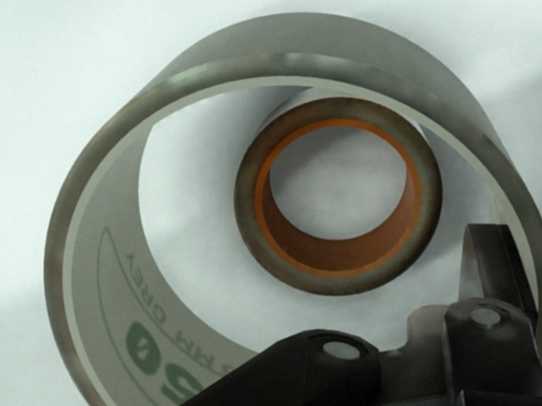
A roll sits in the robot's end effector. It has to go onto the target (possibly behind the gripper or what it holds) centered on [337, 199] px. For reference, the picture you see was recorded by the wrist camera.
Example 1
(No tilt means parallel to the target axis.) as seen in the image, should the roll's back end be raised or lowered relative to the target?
it should be raised.
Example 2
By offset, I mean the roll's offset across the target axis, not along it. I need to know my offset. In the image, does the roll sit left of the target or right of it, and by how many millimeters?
Left of it, 5.4 mm
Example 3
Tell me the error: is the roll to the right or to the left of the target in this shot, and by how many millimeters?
To the left, 5.4 millimeters
